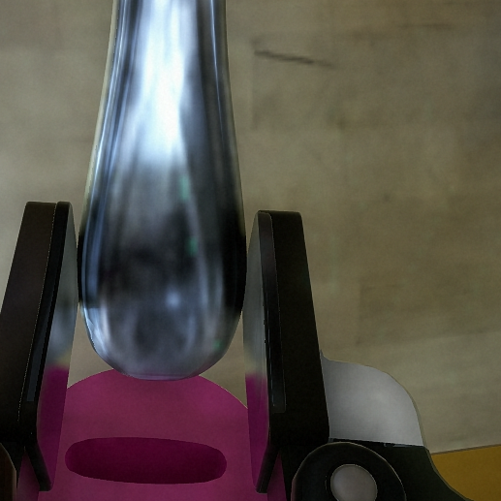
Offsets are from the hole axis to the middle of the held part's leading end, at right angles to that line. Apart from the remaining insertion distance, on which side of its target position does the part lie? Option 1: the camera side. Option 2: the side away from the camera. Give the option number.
2

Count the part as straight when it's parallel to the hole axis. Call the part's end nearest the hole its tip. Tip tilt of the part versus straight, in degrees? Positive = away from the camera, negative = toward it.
-8.9°

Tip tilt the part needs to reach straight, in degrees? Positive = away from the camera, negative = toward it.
+8.9°

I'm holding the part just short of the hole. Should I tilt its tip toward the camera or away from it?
Away from the camera.

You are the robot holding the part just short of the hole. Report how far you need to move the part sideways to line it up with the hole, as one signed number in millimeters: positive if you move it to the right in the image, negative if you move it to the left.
-1.6 mm

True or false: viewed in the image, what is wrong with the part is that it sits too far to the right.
True
